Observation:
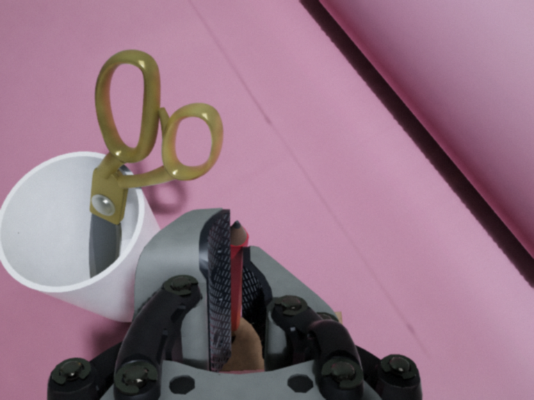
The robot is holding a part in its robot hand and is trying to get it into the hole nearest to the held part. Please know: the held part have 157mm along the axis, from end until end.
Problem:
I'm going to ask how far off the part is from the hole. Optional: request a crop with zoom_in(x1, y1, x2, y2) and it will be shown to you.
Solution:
zoom_in(180, 280, 280, 380)
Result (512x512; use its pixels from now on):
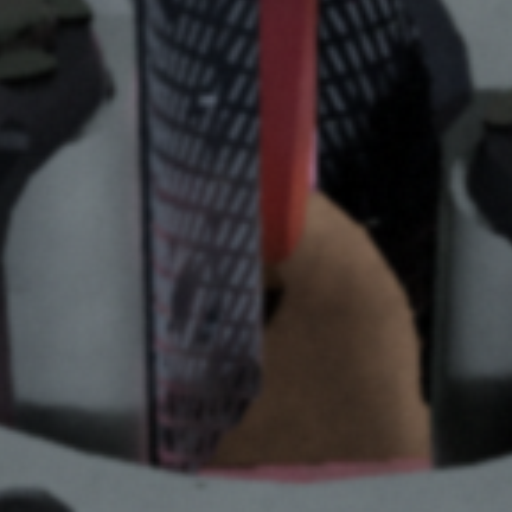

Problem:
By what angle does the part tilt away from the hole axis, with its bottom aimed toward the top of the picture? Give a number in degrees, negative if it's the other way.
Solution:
1

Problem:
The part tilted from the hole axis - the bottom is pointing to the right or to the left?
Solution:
Left

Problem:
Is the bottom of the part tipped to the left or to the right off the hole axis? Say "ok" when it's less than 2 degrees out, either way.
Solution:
Left

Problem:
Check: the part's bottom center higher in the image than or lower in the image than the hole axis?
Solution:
Higher

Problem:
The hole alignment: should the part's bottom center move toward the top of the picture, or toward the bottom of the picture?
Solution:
Down

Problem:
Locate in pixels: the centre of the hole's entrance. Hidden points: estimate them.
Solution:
(230, 290)

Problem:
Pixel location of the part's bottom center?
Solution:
(266, 228)

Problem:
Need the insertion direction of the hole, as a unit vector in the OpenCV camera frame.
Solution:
[0.11, 0.42, 0.90]

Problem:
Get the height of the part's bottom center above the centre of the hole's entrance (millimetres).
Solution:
3 mm

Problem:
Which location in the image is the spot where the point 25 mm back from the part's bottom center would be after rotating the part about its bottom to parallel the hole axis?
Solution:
(228, 175)

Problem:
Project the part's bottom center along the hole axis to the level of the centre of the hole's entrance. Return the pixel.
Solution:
(270, 234)
